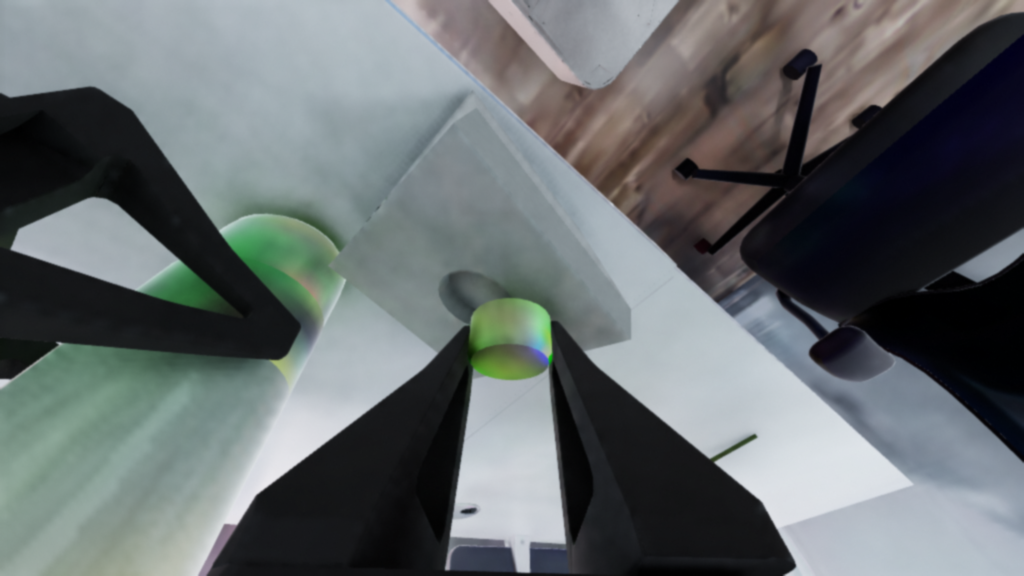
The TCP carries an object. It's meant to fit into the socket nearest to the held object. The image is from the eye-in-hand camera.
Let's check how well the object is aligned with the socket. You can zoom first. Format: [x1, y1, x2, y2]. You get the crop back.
[410, 140, 680, 410]
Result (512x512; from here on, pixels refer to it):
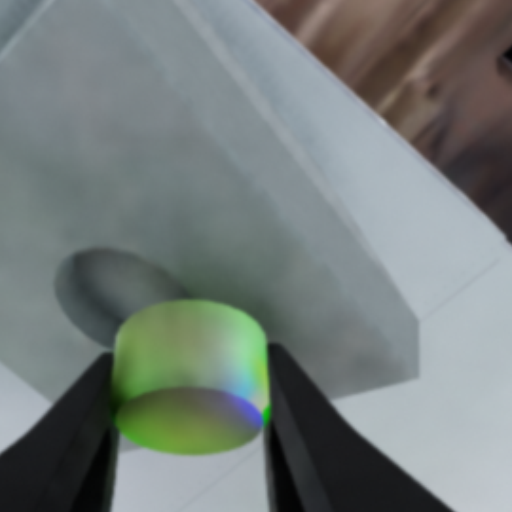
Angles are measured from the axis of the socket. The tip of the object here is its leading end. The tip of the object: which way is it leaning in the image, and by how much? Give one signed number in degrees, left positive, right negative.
16.0°
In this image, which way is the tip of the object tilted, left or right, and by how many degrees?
Left, 16.0 degrees
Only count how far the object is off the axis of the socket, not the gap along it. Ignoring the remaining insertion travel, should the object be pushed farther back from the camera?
Yes.
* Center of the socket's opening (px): x=125, y=307
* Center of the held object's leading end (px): x=191, y=346
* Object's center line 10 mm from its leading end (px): x=190, y=390
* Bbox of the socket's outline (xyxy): [53, 247, 199, 359]
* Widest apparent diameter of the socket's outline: 155 px
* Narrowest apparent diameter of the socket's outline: 98 px
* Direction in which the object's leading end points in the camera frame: [0.02, -0.76, 0.65]
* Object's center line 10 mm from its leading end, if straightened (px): x=176, y=385
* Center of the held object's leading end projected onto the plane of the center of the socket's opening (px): x=203, y=313
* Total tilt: 16.0°
